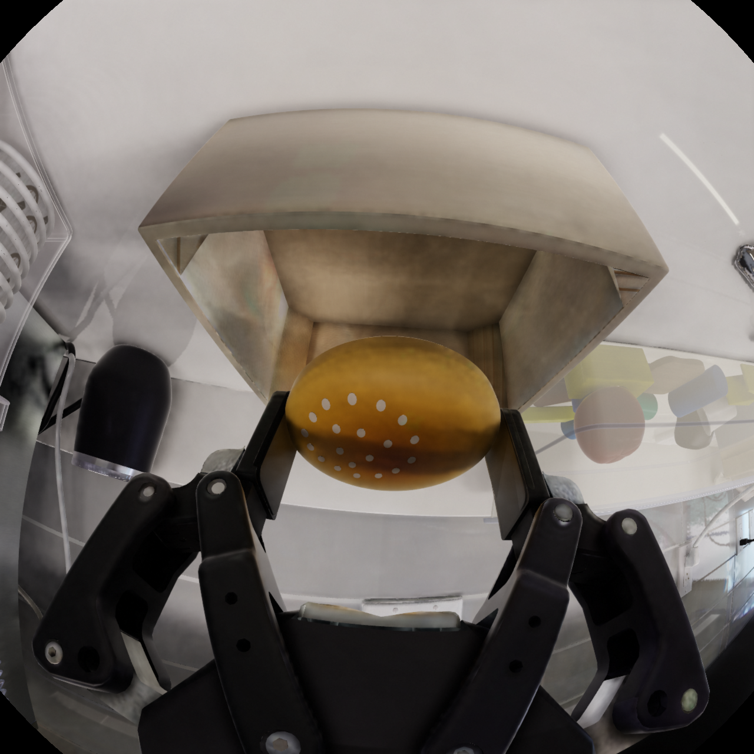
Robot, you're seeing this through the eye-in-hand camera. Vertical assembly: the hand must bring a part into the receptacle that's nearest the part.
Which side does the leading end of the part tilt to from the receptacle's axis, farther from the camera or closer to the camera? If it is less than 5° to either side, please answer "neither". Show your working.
If it were straight, the part would be seen about 72° from end-on
It's seen about 50° from end-on
Its tail end leans 72 - 50 = 22° closer to the camera, so its leading end points farther from the camera
Answer: farther
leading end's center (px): (392, 416)
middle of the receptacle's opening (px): (396, 367)
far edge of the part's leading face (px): (390, 468)
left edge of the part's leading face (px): (293, 410)
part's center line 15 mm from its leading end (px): (390, 453)
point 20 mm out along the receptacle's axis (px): (393, 420)
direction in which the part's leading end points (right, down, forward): [0.07, -0.69, 0.72]
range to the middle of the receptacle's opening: 12.1 cm
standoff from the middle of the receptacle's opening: 18.8 mm
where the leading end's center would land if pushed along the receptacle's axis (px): (395, 365)
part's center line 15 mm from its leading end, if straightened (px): (390, 460)
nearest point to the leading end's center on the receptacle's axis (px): (394, 417)
